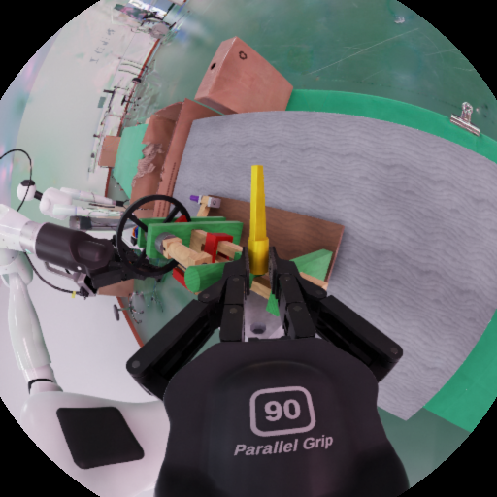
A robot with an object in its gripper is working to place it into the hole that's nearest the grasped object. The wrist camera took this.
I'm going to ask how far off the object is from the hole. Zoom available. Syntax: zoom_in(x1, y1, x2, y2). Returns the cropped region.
zoom_in(140, 210, 330, 400)
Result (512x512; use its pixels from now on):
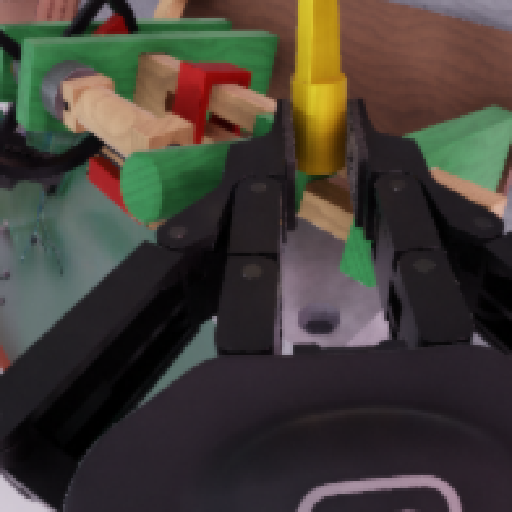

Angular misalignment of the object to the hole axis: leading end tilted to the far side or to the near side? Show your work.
If it were straight, the object would be seen about 54° from end-on
It's seen about 65° from end-on
Its rear end leans 65 - 54 = 11° to the far side, so its leading end points to the near side
Final answer: near side

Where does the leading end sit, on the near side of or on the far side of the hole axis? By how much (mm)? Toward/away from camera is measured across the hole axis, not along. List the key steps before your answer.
Leading end at (318, 164), hole at (318, 318)
Gap along the axis ≈ 81.2 mm
Pushed straight in, it lands at (319, 324)
Its miss has a component of 6.3 px to the near side
Scale that way ≈ 1.9 px/mm
Offset = 6.3 / 1.9 = 3.3 mm
Final answer: near side, 3.3 mm

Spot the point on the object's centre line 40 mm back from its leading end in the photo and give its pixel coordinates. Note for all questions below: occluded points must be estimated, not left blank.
(318, 35)

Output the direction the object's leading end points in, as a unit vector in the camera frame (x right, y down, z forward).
[0.02, 0.95, 0.32]

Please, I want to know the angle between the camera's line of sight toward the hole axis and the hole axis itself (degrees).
38°

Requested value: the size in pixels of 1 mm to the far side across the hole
1.9

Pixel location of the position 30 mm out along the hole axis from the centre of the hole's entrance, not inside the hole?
(318, 269)
